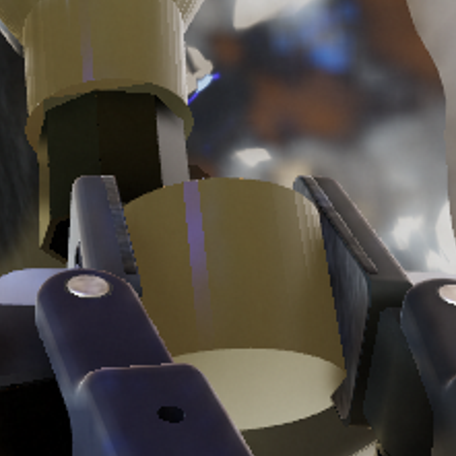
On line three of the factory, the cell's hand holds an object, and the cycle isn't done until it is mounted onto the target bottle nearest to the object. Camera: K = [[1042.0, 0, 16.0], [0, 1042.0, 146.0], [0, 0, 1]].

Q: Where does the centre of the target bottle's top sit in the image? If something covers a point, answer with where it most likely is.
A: [116, 239]
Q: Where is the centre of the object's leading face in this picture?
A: [210, 230]
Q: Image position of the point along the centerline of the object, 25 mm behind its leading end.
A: [228, 390]
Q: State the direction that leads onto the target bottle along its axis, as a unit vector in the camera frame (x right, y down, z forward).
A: [-0.01, -0.84, 0.54]
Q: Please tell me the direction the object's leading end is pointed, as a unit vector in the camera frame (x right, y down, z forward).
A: [0.01, -0.83, 0.55]
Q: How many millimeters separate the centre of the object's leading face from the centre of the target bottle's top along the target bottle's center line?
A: 8.5 mm
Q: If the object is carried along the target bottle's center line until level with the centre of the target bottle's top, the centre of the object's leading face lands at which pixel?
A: [204, 182]
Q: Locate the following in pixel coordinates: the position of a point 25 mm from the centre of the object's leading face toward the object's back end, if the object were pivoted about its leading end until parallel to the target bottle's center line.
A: [230, 390]
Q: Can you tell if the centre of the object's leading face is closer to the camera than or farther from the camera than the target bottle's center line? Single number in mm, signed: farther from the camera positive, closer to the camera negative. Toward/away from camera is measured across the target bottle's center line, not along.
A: -16.6
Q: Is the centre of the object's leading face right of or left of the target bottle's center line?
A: right
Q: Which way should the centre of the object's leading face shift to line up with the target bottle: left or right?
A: left
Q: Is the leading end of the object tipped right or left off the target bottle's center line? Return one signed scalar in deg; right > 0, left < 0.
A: 1
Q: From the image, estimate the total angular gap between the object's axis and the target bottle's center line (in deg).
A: 1 degree
